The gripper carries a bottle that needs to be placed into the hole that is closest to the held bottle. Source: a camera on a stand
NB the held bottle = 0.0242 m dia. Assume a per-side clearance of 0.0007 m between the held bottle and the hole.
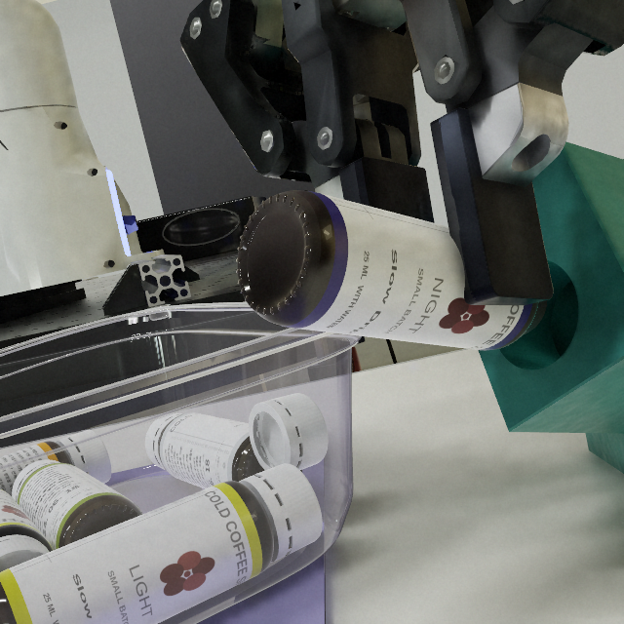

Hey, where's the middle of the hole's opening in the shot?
(532, 314)
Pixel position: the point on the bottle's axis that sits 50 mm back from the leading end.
(356, 270)
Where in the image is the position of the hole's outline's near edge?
(577, 320)
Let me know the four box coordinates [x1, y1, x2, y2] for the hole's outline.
[491, 259, 578, 369]
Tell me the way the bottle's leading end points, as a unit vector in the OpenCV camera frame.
[0.76, 0.10, 0.64]
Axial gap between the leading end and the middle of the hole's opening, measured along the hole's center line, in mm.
5.3 mm
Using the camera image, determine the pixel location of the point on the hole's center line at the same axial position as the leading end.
(516, 312)
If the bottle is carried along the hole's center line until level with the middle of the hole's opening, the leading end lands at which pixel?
(533, 302)
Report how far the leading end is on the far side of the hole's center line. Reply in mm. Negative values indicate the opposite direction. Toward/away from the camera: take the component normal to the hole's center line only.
+0.4
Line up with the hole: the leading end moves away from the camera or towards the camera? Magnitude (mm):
Towards, 0.4 mm
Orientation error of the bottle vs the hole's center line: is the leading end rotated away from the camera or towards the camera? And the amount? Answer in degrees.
Away, 7 deg
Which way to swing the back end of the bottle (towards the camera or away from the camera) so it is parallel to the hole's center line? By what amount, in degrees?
Away, 7 deg
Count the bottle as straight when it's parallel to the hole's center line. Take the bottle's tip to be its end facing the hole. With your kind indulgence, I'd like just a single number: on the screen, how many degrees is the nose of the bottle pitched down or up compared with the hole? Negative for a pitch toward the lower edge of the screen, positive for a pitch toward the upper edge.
-2°
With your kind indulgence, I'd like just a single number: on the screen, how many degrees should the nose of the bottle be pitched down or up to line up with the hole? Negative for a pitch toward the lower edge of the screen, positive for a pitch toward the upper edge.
+2°
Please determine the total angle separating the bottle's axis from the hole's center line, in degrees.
7 deg
